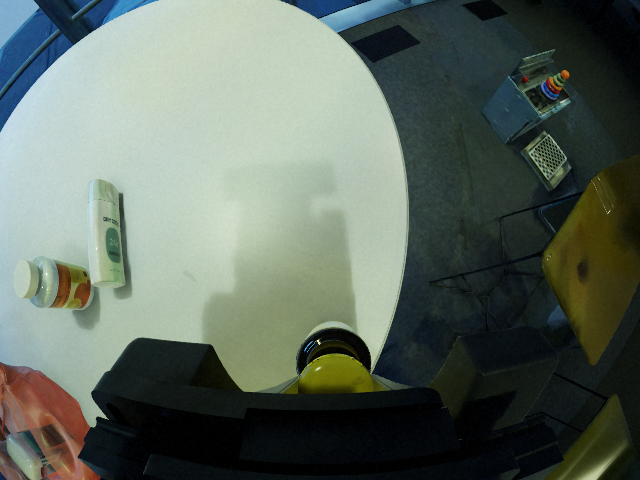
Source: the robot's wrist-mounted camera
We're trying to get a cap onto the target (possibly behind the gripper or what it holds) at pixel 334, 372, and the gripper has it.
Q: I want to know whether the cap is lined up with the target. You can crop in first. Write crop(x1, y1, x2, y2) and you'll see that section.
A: crop(290, 320, 420, 450)
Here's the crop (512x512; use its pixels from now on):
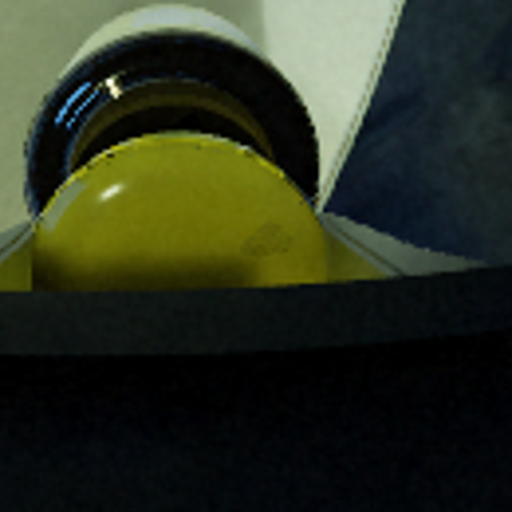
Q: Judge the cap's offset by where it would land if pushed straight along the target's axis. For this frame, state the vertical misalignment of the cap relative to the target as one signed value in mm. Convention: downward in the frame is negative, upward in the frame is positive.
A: -7.2 mm
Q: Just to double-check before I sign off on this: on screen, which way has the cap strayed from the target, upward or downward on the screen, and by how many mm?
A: Downward, 7.2 mm
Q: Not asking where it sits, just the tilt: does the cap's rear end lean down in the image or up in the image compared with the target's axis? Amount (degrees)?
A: 4° up
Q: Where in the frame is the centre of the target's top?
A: [173, 208]
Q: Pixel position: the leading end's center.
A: [178, 269]
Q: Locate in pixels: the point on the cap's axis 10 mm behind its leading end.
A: [178, 285]
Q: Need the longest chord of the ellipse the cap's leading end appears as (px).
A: 287
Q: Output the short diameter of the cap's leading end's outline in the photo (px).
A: 267
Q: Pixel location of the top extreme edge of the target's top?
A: [173, 103]
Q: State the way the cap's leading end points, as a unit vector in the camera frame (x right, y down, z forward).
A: [0.04, 0.28, 0.96]
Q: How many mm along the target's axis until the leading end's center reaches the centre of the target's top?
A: Hard to tell from nearly end-on: probably 1 to 19 mm. A side view would help.
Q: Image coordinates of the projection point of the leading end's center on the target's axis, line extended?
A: [174, 221]
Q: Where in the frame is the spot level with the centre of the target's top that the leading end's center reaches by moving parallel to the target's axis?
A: [177, 254]
